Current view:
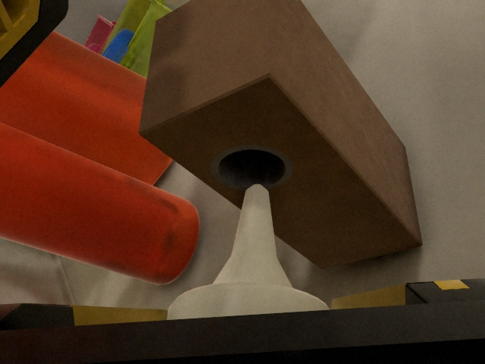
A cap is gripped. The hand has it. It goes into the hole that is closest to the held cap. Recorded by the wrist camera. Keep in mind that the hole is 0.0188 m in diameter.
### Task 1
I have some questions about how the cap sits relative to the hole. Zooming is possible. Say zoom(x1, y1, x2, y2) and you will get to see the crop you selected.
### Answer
zoom(120, 90, 390, 360)
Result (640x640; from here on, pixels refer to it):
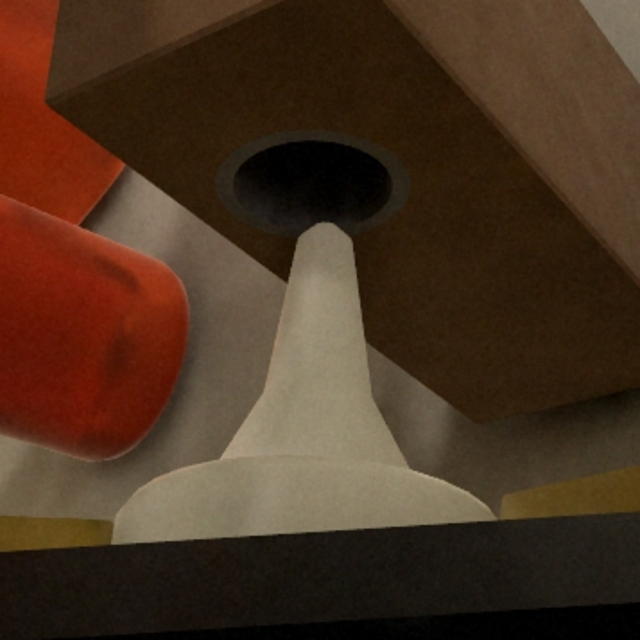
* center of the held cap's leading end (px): (325,229)
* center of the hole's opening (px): (312,187)
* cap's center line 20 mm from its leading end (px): (319,381)
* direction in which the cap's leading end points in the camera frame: [0.05, -0.83, 0.55]
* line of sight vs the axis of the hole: 56 degrees
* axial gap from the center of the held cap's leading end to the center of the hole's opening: 3.5 mm
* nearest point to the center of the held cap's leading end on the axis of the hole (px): (312,212)
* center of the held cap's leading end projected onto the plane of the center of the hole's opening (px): (325,204)
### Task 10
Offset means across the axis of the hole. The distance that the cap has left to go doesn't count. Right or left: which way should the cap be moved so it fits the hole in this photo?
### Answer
left
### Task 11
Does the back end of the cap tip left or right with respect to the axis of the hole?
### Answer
left
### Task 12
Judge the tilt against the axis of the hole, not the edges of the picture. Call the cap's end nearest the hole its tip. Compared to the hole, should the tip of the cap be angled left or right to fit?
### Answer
Left.
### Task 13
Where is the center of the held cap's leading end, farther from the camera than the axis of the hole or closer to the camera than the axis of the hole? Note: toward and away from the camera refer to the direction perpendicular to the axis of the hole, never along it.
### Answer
farther
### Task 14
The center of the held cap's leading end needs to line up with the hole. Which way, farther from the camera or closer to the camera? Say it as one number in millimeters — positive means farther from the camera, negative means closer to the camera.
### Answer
-3.6
